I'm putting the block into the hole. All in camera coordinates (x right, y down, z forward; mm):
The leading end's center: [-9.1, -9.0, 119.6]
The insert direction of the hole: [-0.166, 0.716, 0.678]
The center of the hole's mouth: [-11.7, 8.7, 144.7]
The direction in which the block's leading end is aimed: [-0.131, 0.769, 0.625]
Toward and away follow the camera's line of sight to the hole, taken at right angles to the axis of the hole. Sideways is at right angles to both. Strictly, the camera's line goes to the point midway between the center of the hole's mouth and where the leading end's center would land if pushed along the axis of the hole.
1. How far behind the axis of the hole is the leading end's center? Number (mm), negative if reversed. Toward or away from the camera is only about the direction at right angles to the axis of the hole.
-6.2
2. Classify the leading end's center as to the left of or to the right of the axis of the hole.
left
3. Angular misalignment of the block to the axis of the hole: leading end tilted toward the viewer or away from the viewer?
toward
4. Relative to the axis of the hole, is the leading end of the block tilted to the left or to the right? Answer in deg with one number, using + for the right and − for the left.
2.2
